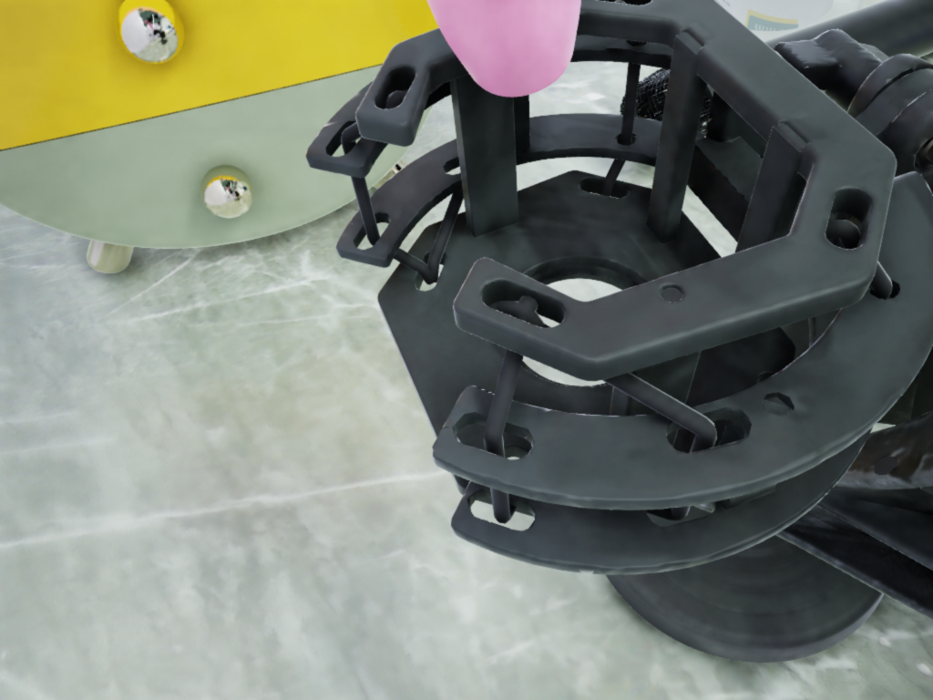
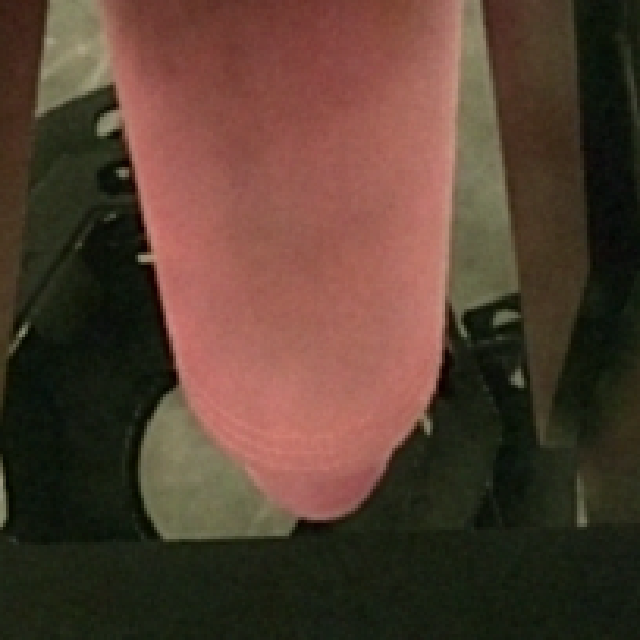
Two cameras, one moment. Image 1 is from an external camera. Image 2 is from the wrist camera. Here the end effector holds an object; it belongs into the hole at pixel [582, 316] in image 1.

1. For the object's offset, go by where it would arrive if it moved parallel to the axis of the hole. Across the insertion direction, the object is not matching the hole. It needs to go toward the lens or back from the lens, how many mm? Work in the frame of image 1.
Toward the lens, 13.0 mm.
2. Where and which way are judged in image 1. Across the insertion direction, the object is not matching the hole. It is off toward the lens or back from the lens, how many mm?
Back from the lens, 13.0 mm.
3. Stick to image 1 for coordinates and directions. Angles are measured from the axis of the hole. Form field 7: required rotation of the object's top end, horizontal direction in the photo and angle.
Right, 7°
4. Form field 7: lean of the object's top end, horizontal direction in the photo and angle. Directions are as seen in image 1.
Left, 7°
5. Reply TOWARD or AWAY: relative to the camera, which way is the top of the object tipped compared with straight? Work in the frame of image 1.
TOWARD
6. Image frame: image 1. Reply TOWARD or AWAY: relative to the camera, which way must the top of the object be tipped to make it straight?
AWAY
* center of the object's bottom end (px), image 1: [520, 59]
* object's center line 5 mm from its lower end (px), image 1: [515, 33]
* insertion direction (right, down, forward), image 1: [0.11, 0.58, 0.81]
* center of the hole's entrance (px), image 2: [222, 461]
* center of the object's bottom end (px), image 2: [318, 454]
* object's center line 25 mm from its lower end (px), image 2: [312, 374]
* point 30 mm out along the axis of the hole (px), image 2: [211, 433]
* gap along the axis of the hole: 0.0482 m
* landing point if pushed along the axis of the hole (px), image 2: [322, 496]
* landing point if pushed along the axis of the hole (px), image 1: [532, 267]
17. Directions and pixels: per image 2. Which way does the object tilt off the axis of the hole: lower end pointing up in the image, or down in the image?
down
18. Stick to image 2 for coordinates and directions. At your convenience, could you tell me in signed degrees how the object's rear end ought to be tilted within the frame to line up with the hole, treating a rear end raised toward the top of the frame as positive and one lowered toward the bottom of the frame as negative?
-13°
